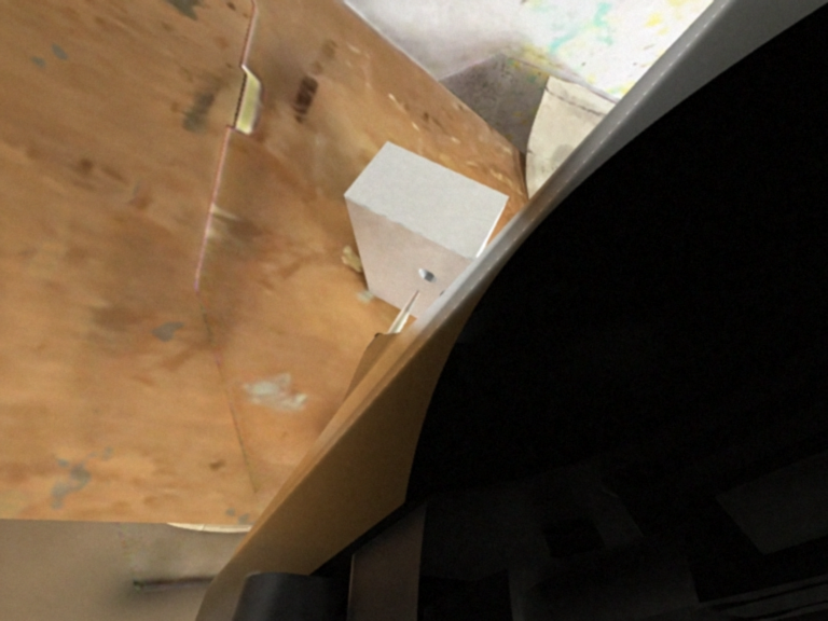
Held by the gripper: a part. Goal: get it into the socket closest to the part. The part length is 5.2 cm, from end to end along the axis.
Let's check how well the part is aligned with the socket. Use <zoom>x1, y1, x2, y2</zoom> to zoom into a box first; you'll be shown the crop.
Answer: <zoom>350, 250, 460, 360</zoom>
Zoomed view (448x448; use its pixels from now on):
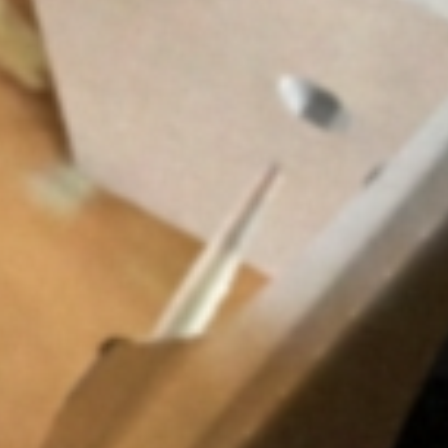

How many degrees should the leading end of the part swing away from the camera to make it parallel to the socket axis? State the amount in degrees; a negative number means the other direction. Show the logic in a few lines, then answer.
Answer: If it were straight, the part would be seen about 68° from end-on
It's seen about 65° from end-on
Its tail end leans 68 - 65 = 3° nearer to the camera, so its leading end points further from the camera
=> -3
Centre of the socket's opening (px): (315,105)
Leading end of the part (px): (278,163)

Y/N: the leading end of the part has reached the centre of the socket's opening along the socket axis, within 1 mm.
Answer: No
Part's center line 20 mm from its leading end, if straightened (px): (186,315)
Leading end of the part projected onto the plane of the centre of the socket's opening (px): (310,109)
